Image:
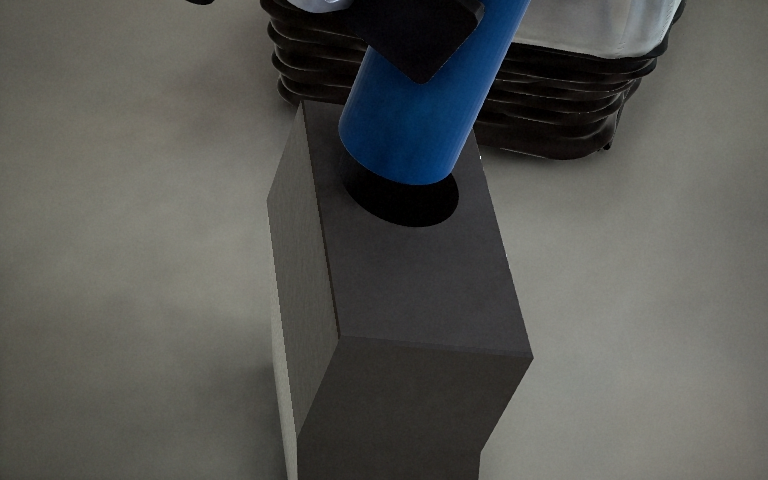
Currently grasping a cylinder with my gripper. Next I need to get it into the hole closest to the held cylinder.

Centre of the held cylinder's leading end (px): [395, 144]
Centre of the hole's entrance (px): [399, 180]
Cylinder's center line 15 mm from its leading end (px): [417, 94]
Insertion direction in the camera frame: [-0.29, 0.68, 0.67]
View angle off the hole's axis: 50°
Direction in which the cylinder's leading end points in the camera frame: [-0.32, 0.72, 0.61]
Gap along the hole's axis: 9.0 mm
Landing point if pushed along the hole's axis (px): [384, 172]
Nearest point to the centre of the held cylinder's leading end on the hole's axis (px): [410, 152]

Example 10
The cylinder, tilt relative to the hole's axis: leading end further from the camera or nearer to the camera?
Nearer

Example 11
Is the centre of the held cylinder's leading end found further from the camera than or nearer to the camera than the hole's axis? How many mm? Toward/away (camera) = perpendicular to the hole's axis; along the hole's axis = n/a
Further, 0.5 mm

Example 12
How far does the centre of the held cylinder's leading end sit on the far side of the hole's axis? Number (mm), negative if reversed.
+0.5
